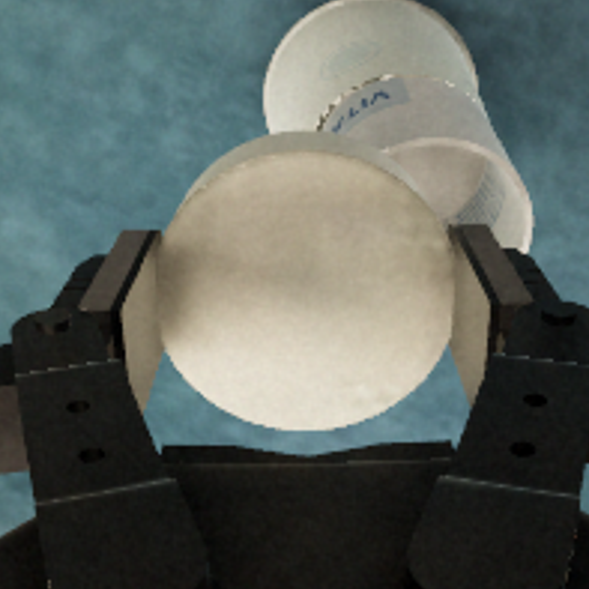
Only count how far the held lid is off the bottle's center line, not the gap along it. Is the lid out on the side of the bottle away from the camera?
No

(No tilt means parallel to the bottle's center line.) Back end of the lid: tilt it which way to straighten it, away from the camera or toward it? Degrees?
Away from the camera, 8.9°

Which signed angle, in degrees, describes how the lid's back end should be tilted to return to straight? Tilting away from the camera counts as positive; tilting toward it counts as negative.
+8.9°

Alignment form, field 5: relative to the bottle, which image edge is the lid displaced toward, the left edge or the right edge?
Left edge

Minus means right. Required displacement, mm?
-26.9 mm

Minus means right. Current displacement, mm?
26.9 mm
